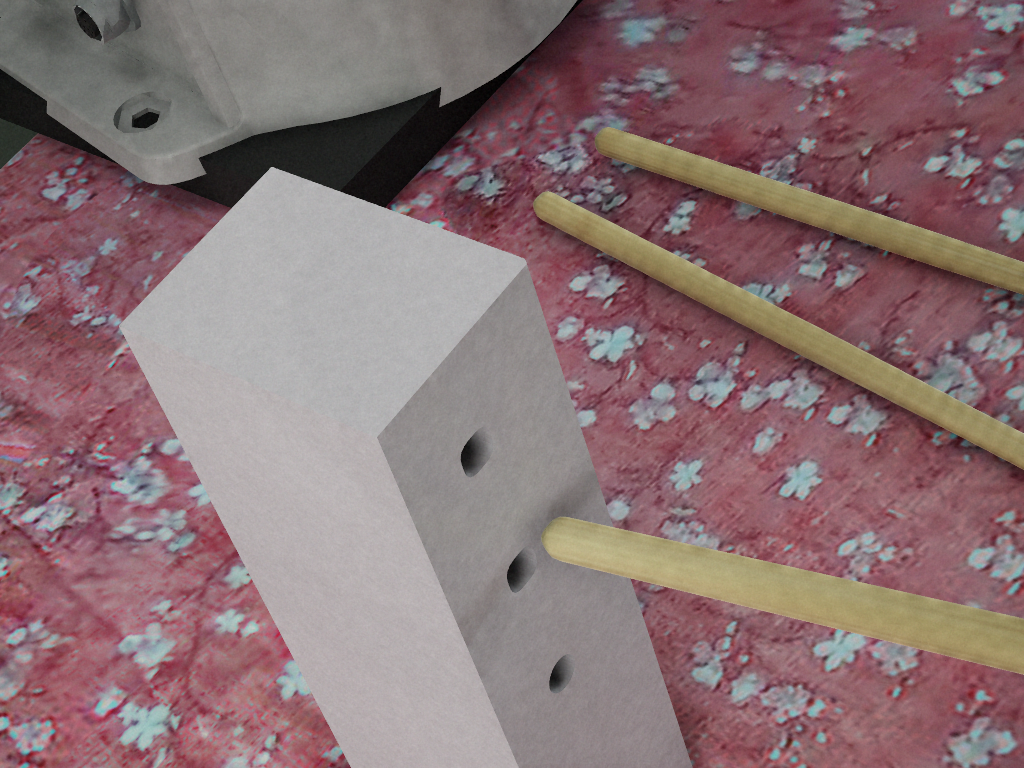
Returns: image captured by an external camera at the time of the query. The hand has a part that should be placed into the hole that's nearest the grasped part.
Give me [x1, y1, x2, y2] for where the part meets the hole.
[490, 430, 700, 640]
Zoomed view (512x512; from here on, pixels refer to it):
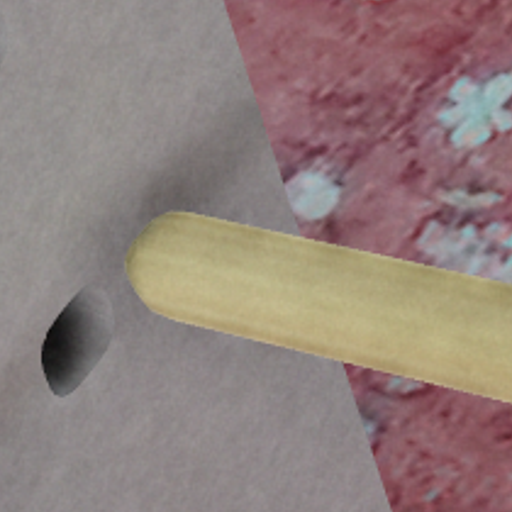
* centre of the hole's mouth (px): (78, 339)
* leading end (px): (147, 258)
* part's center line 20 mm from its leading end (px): (353, 306)
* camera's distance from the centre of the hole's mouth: 40.8 cm
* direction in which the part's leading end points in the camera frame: [-0.69, -0.12, 0.71]
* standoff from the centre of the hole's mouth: 3.2 mm
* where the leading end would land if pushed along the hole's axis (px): (111, 242)
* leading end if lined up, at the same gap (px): (113, 355)
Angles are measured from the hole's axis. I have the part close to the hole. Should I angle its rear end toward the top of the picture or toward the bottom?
Bottom
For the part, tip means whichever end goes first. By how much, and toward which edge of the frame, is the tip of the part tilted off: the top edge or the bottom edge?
7° toward the bottom edge
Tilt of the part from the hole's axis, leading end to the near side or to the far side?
far side
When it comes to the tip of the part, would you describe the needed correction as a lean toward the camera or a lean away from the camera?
Toward
